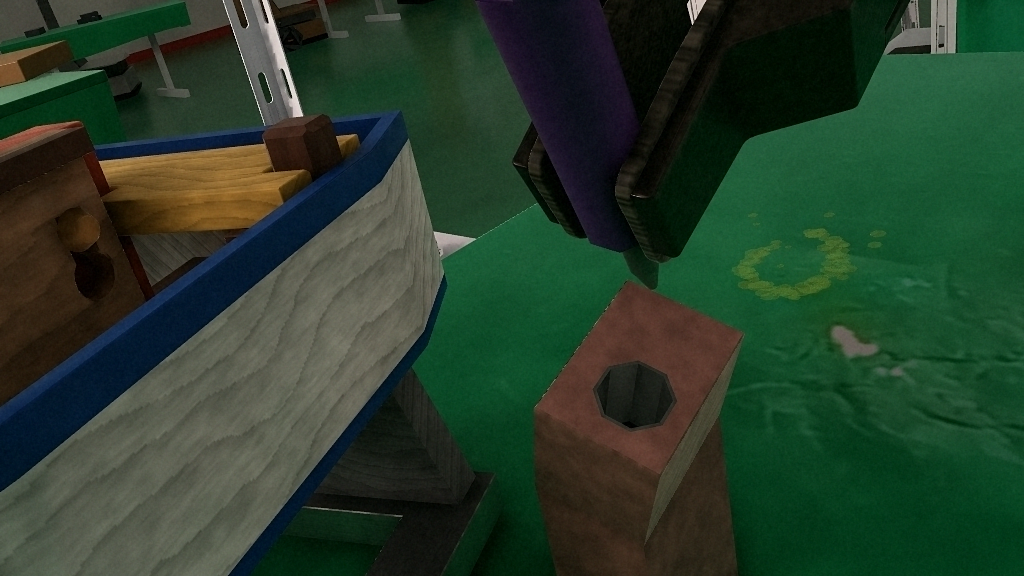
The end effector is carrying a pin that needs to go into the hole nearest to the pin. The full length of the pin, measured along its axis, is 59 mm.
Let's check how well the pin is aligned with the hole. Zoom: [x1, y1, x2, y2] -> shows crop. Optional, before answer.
[370, 0, 940, 570]
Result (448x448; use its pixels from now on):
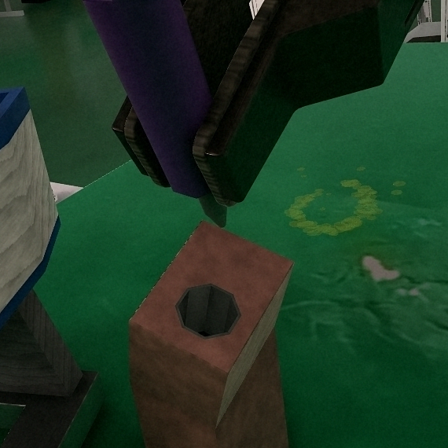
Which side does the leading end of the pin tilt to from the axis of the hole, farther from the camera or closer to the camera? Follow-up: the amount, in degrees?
9° farther
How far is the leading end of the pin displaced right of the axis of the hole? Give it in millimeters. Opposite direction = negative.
0.1
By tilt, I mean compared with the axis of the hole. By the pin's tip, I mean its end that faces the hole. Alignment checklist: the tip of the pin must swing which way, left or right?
left
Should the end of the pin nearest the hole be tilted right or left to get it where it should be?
left
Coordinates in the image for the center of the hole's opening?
[207, 310]
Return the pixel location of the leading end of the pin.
[222, 224]
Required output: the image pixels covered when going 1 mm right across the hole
4.5
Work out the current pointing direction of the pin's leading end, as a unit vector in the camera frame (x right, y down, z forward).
[0.34, 0.52, 0.78]
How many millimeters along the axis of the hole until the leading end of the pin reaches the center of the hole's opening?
31.5 mm
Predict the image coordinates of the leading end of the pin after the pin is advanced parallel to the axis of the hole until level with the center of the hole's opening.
[208, 312]
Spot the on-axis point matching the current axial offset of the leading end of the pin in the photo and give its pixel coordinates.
[221, 222]
